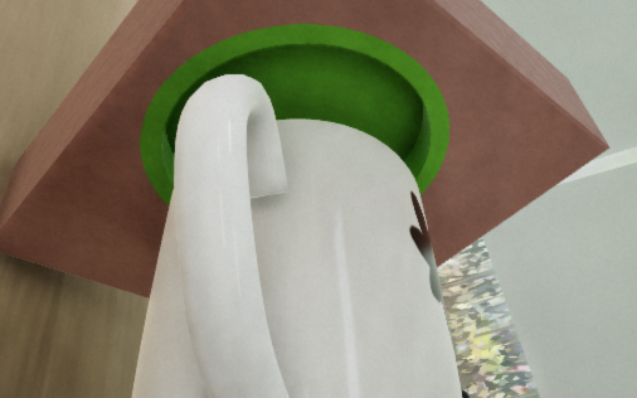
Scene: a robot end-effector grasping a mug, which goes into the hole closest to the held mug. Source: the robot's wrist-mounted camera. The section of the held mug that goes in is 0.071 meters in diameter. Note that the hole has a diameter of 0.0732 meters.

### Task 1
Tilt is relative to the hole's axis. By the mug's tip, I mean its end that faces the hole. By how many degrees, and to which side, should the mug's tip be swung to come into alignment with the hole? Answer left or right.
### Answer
3 degrees, left
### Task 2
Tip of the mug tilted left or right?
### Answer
Right
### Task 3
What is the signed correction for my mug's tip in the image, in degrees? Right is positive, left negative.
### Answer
-3°
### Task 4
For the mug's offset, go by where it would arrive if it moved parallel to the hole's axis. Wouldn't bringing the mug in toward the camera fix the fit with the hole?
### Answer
Yes
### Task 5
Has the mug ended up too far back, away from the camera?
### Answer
Yes
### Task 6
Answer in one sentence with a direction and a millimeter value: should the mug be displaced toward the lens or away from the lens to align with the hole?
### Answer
It should be displaced 18.1 mm toward the lens.
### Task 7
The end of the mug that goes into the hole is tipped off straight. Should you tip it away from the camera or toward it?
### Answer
toward
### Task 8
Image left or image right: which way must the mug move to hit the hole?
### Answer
Image right
